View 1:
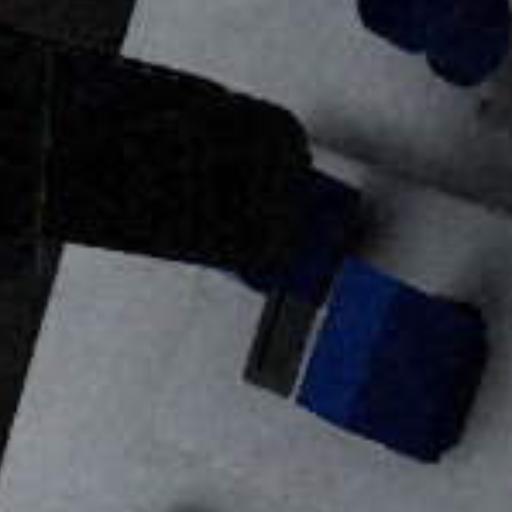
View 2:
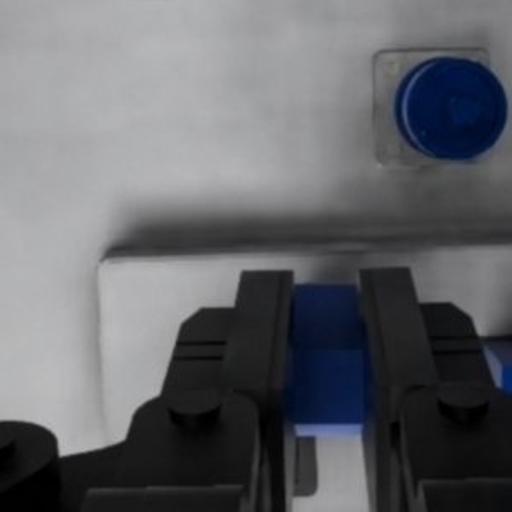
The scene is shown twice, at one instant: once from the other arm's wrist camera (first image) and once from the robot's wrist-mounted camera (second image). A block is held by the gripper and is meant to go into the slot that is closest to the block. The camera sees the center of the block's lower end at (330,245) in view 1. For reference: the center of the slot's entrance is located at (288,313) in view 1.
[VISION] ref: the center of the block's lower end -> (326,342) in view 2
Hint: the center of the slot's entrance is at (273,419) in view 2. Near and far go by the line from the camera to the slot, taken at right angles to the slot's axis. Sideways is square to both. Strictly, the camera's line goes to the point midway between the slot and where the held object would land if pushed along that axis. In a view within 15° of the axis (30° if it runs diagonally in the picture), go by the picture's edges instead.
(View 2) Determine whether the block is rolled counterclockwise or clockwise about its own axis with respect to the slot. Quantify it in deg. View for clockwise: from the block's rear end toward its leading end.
1° clockwise
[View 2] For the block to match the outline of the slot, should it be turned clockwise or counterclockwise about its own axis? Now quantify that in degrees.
1° counterclockwise
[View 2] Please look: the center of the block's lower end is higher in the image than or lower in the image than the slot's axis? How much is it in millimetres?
11.8 mm higher
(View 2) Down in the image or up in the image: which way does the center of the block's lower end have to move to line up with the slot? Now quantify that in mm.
11.8 mm down
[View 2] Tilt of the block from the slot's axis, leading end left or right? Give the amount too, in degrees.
1° right
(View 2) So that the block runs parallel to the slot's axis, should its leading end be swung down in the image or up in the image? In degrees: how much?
0°
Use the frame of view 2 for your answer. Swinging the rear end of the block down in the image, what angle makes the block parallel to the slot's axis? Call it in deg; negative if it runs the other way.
0
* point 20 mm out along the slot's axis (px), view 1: (166,262)
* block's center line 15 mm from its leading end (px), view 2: (327,366)
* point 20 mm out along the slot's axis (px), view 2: (271,460)
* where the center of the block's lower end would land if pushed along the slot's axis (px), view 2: (325,339)
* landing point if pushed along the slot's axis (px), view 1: (344,251)
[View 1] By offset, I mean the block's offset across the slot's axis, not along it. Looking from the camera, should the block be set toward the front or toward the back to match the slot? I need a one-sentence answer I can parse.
It should be set toward the back.
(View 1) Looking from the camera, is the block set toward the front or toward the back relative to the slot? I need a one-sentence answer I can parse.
It is set toward the front.
